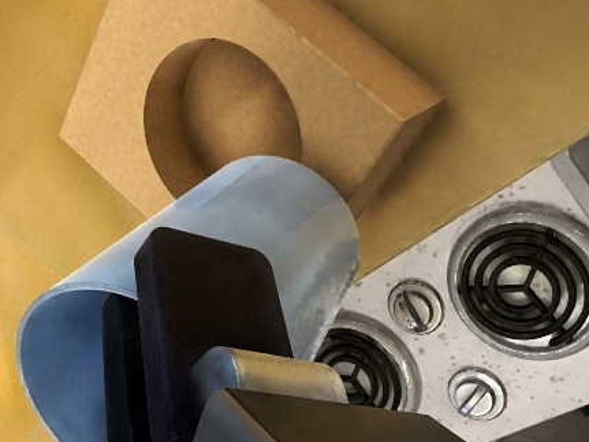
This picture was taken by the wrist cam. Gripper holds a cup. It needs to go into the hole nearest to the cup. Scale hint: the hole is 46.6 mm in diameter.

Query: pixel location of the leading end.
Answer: (278, 236)
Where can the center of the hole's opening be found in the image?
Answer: (218, 137)
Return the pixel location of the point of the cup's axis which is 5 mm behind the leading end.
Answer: (269, 245)
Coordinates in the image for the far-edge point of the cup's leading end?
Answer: (216, 264)
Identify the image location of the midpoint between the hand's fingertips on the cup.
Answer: (176, 271)
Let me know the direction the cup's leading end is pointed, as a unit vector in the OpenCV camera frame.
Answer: [0.40, -0.48, 0.78]
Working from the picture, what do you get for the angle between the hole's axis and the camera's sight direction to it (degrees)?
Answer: 38
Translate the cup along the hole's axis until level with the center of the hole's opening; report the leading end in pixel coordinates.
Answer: (286, 230)
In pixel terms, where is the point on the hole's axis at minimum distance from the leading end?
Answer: (208, 141)
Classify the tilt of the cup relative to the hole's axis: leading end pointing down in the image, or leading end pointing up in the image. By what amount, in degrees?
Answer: 9 degrees up
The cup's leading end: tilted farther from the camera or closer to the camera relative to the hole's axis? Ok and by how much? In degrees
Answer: 3 degrees farther
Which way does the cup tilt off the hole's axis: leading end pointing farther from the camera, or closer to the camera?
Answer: farther
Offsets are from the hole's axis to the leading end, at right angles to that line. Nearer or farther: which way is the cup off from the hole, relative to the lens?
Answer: Nearer
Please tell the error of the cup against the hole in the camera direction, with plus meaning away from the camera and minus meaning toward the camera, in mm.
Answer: -5.6 mm
